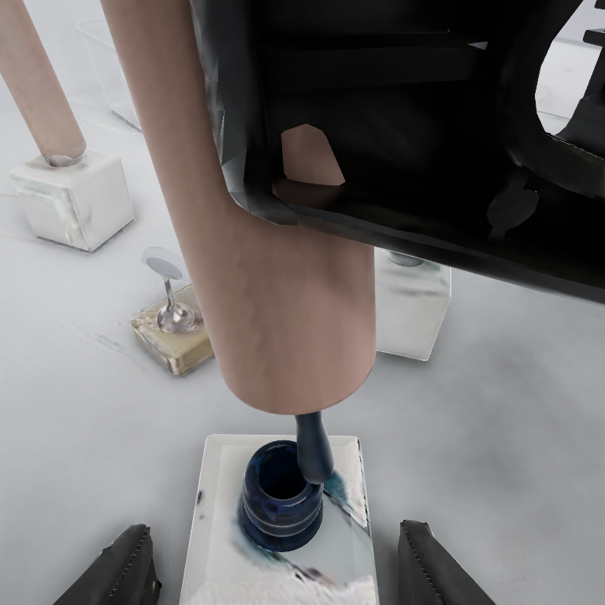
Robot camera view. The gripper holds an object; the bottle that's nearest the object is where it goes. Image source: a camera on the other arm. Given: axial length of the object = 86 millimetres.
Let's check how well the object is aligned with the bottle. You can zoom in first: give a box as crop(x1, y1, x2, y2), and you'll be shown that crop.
crop(150, 270, 440, 560)
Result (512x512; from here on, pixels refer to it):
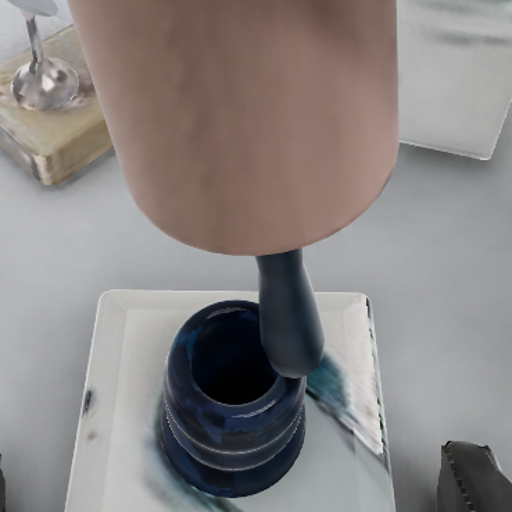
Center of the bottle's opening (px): (235, 355)
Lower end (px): (296, 357)
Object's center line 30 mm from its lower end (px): (249, 76)
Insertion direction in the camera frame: [-0.04, 0.73, 0.68]
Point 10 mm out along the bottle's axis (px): (237, 292)
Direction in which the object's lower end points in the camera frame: [0.11, 0.74, 0.66]

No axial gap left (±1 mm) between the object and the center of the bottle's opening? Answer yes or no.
No
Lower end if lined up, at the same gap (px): (236, 327)
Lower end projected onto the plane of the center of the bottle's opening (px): (292, 384)

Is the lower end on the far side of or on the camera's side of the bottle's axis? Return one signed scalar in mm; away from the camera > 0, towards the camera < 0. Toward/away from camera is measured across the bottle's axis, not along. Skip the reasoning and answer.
-2.0

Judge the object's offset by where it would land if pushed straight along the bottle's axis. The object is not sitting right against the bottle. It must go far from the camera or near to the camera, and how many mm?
Far from the camera, by 2.0 mm.

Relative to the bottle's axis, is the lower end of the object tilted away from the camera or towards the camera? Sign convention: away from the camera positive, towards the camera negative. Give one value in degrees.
0

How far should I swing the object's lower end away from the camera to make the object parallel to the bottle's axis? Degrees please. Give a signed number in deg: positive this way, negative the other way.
0

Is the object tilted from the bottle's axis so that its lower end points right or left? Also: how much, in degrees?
Right, 9°
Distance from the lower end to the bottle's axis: 5.3 mm
